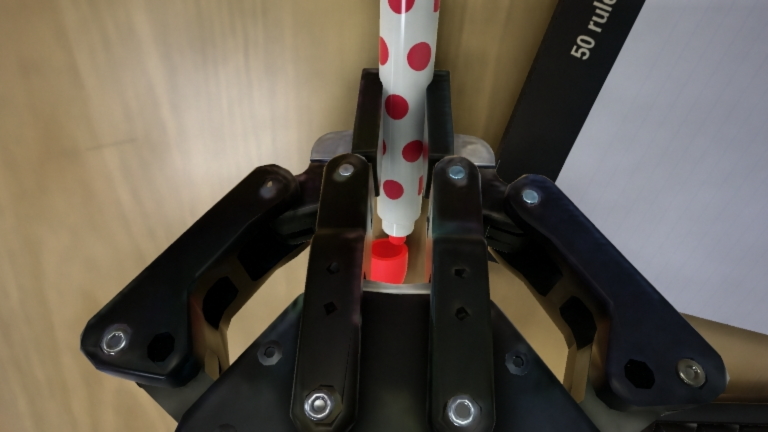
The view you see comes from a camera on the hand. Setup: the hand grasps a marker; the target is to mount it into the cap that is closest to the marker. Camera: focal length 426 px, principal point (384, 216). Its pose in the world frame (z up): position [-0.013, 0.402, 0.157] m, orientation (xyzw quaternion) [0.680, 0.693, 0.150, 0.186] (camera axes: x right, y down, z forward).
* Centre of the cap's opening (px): (386, 249)
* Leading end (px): (397, 241)
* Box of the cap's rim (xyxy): [370, 240, 402, 258]
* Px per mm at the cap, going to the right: 2.4
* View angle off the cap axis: 58°
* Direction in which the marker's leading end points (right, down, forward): [-0.02, 0.80, 0.61]
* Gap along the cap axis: 2.6 mm
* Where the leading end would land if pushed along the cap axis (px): (397, 246)
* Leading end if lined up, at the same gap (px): (386, 243)
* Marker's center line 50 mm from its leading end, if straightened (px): (400, 120)
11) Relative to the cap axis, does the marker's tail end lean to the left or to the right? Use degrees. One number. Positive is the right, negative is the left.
1
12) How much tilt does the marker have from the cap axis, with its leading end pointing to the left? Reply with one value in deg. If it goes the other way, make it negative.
1
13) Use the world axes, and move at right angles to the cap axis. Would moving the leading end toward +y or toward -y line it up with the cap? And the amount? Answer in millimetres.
-y, 4.2 mm
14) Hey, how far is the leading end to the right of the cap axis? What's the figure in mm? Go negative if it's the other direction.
4.3
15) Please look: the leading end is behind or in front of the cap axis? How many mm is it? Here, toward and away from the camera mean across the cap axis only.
Behind, 2.2 mm
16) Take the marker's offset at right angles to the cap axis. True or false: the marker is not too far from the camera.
False
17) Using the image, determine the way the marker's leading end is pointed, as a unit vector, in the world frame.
[0.99, -0.02, -0.17]
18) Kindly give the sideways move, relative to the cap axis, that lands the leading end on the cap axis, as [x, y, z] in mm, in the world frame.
[0.0, -4.2, 2.3]
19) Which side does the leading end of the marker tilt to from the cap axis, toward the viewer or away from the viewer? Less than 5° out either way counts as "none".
Away
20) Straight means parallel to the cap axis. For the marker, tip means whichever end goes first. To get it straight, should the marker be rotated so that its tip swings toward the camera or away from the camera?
Toward the camera
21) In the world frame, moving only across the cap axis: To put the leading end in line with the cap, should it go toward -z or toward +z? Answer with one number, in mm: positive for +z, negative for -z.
2.3
